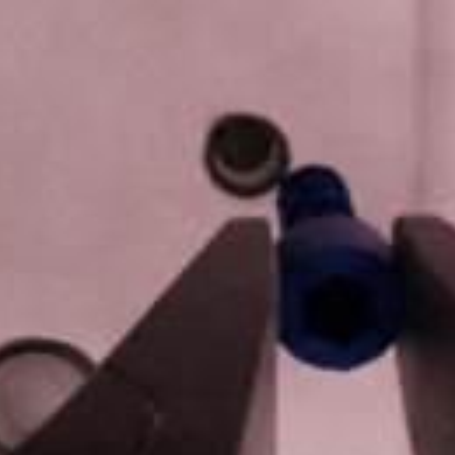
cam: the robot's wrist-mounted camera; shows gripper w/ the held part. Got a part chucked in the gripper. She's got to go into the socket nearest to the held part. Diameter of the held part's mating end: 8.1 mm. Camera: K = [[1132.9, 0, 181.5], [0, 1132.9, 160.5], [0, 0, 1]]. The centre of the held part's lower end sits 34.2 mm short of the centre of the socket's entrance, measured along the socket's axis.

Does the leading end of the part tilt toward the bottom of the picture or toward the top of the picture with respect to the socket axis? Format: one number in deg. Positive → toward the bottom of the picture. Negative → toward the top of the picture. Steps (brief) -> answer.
Leading end at x=312, y=196
20 mm back along its center line: x=329, y=272
If it were straight, that would be at x=332, y=245
The difference has a component of 27.5 px toward the bottom of the picture
At about 9.95 px/mm, that's 27.5 / 9.95 = 2.8 mm
Its tail end leans asin(2.8 / 20) = 8° that way, so its leading end points toward the top of the picture
=> -8
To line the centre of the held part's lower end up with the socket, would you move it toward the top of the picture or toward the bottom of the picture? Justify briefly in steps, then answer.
Leading end at x=312, y=196, socket at x=245, y=156
Gap along the axis ≈ 34.2 mm
Pushed straight in, it lands at x=288, y=139
Its miss has a component of 16.3 px toward the top of the picture
Scale that way ≈ 6.85 px/mm
Offset = 16.3 / 6.85 = 2.4 mm
=> down
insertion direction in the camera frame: [0.01, -0.21, 0.98]
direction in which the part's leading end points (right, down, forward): [0.02, -0.34, 0.94]
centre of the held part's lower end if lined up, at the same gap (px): x=258, y=216
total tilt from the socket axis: 8°
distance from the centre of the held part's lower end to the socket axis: 6.5 mm
